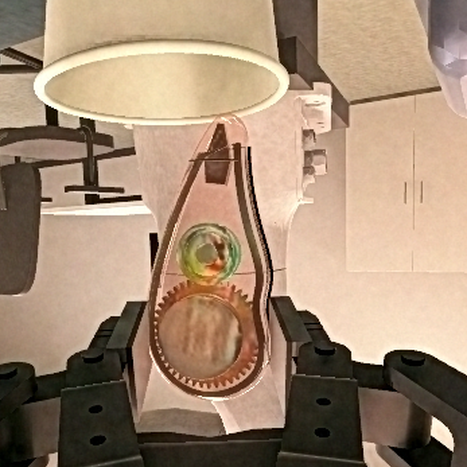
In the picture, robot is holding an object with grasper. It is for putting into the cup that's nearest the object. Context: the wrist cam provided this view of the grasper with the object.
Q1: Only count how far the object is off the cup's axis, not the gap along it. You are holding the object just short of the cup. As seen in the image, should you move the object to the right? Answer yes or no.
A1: No

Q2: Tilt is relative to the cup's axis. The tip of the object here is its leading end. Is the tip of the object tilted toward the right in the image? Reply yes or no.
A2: yes

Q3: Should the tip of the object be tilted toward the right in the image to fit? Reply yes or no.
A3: no

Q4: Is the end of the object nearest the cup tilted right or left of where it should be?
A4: right
